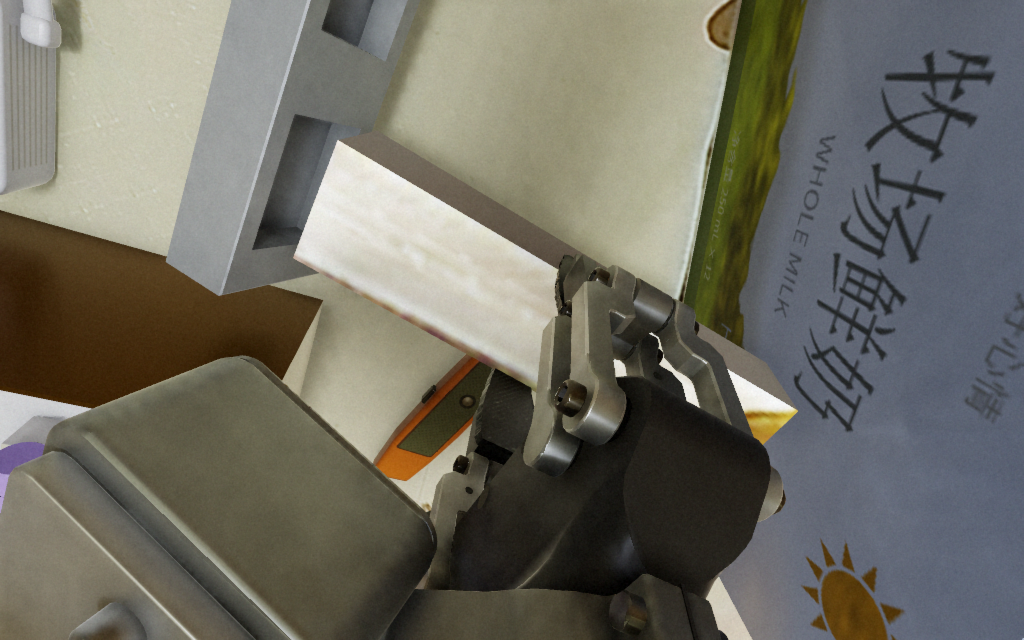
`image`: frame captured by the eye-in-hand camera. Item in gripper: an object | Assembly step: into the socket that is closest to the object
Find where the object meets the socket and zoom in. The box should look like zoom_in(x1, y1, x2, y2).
zoom_in(240, 20, 670, 450)
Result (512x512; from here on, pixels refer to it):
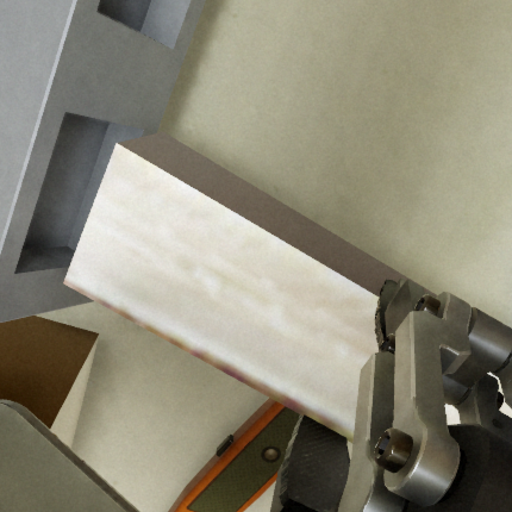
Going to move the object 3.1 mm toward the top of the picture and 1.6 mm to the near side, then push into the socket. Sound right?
No. That move goes the wrong way. Swing the object's tail end 14 deg to the near side, pivoting on its leading end. Roll it 6 deg clockwise, as seen from its tail end. Move the object 3.1 mm toward the bottom of the picture and 1.6 mm to the near side. Then guide it straight in.
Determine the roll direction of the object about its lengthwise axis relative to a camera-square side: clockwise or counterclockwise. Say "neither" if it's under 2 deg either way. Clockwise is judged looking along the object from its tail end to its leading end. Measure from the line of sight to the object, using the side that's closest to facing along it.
counterclockwise
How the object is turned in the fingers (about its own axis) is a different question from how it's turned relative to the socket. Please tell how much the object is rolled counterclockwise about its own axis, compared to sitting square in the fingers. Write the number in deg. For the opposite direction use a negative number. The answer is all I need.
-1
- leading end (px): [114, 205]
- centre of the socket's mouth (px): [82, 198]
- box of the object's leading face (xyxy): [63, 131, 163, 283]
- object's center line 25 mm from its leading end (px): [186, 246]
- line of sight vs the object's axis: 74 deg
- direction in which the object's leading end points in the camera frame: [-0.86, -0.49, -0.12]
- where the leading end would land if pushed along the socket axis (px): [90, 190]
